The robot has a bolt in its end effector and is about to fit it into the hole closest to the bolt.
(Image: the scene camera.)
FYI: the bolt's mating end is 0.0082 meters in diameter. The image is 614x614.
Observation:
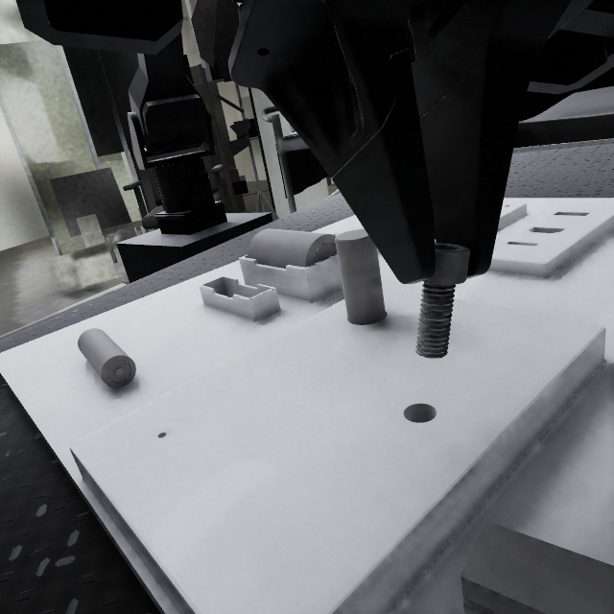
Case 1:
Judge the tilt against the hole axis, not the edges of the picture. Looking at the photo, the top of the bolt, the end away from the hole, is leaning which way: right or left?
right
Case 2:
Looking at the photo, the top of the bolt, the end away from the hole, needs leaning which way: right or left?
left
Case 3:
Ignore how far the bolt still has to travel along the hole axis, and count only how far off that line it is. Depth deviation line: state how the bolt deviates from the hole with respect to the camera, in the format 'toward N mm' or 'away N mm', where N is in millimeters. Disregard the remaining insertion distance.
toward 1.0 mm
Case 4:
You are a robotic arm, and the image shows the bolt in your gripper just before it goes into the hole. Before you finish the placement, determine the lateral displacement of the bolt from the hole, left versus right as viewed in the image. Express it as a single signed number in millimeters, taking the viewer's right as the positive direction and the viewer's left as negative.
+4.6 mm
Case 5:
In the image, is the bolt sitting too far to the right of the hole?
Yes
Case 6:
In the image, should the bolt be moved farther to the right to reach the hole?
No
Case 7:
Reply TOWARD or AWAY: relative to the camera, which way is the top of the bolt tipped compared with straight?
AWAY
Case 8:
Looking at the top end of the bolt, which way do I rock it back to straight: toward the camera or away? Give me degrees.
Toward the camera, 7°
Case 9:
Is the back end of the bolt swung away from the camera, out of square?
Yes
